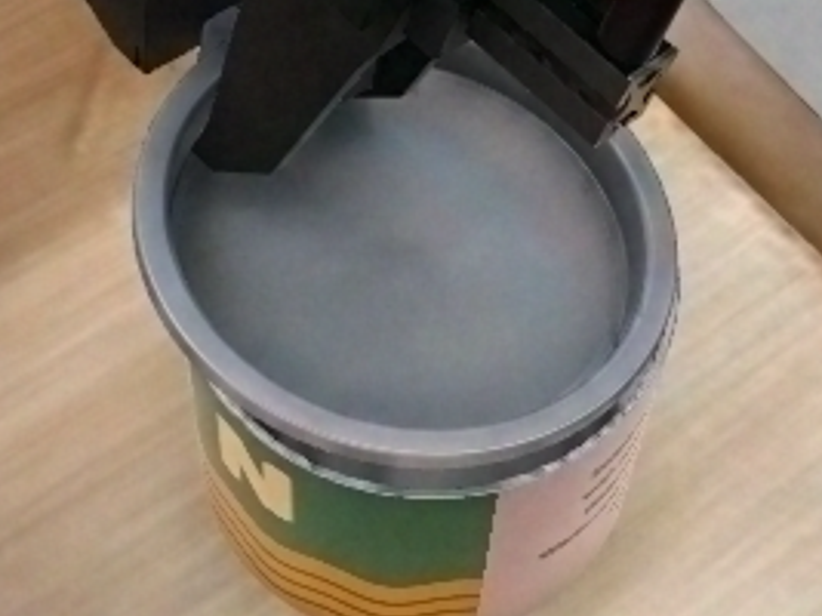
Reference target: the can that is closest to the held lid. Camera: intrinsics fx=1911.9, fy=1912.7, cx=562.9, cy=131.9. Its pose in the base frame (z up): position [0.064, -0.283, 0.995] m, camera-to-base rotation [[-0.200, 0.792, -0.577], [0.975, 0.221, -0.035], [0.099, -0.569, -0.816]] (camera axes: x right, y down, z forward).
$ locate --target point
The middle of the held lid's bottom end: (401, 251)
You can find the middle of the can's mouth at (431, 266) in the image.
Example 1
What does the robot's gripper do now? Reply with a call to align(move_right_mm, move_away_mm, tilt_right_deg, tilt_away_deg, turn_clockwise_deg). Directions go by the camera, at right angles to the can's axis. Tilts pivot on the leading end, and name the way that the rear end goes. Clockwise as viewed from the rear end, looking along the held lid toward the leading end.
align(4.0, 2.9, -9, -4, 0)
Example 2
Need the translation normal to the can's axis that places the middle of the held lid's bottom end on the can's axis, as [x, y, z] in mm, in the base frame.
[-3.6, 3.4, 0.0]
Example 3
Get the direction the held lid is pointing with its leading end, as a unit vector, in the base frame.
[0.09, -0.14, -0.99]
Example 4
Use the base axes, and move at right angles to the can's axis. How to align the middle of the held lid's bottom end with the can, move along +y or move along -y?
+y
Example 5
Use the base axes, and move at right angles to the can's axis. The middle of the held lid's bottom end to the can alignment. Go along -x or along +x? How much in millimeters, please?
-x, 4 mm
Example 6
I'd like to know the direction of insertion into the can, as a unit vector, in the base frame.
[0.00, 0.00, -1.00]
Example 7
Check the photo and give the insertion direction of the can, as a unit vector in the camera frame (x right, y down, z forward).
[-0.10, 0.57, 0.82]
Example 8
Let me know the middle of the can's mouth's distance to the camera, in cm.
24.7 cm
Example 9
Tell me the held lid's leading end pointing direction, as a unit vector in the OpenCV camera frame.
[-0.26, 0.60, 0.76]
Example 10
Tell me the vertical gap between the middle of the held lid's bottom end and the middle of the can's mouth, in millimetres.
8 mm
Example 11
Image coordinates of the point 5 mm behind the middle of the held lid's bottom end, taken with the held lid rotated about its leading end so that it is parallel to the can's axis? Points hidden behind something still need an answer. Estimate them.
(402, 229)
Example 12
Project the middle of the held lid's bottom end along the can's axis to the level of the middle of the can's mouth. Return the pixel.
(399, 283)
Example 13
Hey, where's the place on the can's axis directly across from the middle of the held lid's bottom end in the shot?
(434, 233)
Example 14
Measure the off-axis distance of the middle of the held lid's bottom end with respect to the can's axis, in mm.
5 mm
